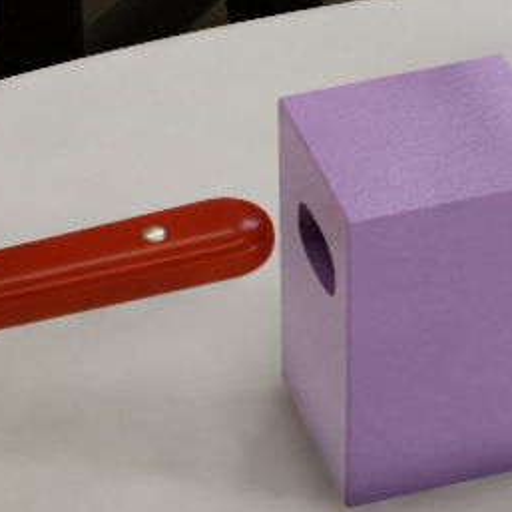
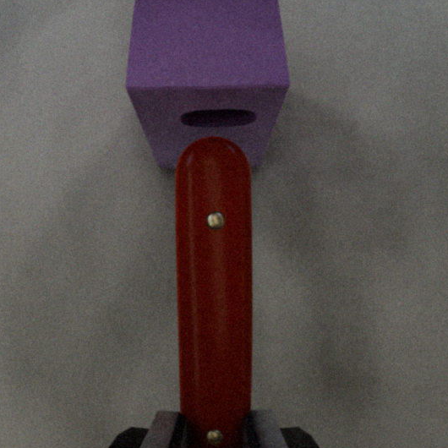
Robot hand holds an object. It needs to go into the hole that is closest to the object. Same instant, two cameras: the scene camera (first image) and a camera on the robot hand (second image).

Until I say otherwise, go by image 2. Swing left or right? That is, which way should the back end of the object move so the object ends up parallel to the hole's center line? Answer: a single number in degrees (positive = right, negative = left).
1
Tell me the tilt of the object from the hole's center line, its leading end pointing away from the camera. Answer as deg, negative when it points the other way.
-4
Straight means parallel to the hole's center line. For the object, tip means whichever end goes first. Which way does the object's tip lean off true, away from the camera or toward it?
Toward
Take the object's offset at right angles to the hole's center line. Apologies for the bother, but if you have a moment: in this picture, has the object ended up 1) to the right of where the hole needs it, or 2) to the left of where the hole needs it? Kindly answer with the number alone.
2
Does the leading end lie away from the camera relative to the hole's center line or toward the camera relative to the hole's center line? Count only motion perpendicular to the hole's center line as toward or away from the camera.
toward
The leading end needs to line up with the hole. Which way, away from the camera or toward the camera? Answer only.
away
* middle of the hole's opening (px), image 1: (316,248)
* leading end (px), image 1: (272,226)
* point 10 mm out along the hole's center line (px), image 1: (259,260)
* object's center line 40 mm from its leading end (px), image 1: (38,286)
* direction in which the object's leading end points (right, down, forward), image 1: [0.96, -0.24, 0.15]
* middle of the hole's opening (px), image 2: (218,118)
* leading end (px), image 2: (212,137)
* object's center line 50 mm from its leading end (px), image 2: (217,352)
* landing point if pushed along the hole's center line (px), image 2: (211,110)
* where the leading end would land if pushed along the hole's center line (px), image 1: (313,217)
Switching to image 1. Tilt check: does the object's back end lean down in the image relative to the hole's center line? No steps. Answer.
yes
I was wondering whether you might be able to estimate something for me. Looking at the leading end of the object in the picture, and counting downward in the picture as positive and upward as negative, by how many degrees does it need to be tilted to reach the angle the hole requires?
+3°
